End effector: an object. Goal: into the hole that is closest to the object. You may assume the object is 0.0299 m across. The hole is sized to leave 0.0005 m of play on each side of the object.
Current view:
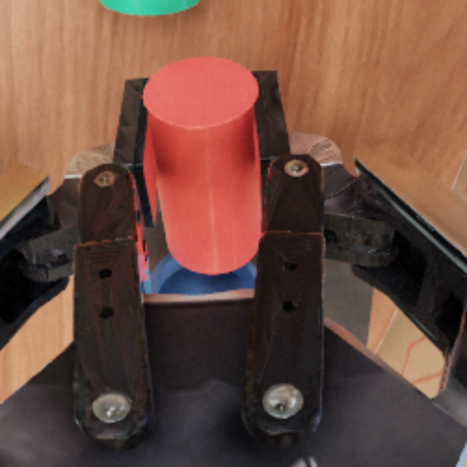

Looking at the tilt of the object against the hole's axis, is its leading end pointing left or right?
right
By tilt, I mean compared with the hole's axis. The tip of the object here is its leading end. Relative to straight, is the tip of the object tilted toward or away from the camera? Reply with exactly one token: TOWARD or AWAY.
TOWARD
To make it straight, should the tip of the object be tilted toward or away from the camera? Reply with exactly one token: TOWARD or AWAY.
AWAY
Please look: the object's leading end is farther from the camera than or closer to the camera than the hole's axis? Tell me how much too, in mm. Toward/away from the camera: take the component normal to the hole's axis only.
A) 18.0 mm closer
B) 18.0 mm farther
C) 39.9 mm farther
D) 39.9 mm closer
B
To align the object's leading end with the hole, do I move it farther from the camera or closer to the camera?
closer
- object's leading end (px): (214, 237)
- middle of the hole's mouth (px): (206, 290)
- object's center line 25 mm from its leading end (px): (209, 184)
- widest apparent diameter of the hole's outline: 102 px
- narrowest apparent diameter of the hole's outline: 87 px
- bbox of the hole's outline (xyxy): [155, 248, 257, 335]
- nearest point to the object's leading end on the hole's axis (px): (206, 286)
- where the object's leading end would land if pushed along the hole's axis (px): (213, 241)
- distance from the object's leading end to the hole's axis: 18.1 mm
